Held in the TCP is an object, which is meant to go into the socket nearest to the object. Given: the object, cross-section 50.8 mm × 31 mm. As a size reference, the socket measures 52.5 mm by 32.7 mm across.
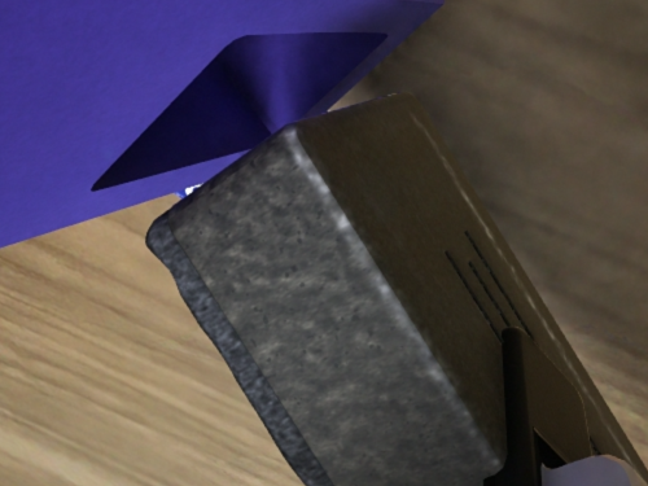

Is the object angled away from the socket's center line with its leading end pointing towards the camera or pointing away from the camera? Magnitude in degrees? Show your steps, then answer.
If it were straight, the object would be seen about 79° from end-on
It's seen about 83° from end-on
Its rear end leans 83 - 79 = 4° away from the camera, so its leading end points towards the camera
Answer: towards, 4 degrees
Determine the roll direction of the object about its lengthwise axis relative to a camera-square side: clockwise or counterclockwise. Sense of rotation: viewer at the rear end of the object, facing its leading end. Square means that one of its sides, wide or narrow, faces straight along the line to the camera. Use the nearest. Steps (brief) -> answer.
Across its leading end, its midline runs from (227, 191) to (360, 98)
Square to the camera, that would run from (212, 195) to (368, 100)
So it's rolled about 28° counterclockwise
Answer: counterclockwise
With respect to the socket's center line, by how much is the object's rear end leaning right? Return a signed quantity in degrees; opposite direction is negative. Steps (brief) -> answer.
Leading end at (291, 147)
50 mm back along its center line: (454, 406)
If it were straight, that would be at (480, 393)
The difference has a component of 28.5 px left
At about 6.18 px/mm, that's 28.5 / 6.18 = 4.6 mm
Its rear end leans asin(4.6 / 50) = 5° that way, so its leading end points right
Answer: -5
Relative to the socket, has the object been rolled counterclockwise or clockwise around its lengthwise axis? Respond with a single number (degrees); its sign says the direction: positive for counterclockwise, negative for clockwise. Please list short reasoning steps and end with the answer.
Across its leading end, its midline runs from (227, 191) to (360, 98)
Matched to the socket, that would run from (227, 191) to (360, 98)
So it's rolled about 0°
Answer: 0
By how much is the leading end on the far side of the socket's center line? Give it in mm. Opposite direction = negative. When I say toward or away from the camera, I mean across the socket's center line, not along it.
5.0
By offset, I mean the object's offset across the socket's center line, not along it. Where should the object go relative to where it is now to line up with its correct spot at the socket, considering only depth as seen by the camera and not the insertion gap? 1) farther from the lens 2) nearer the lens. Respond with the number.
2
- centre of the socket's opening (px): (260, 101)
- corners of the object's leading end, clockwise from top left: (135, 228), (288, 117), (410, 85), (292, 166)
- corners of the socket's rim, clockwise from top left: (238, 33), (394, 31), (274, 142), (82, 195)
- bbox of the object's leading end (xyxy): [135, 85, 410, 228]
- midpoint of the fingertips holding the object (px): (465, 400)
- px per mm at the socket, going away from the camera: 1.7
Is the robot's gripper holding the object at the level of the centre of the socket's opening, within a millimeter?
no
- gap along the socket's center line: 7.6 mm
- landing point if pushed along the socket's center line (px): (262, 110)
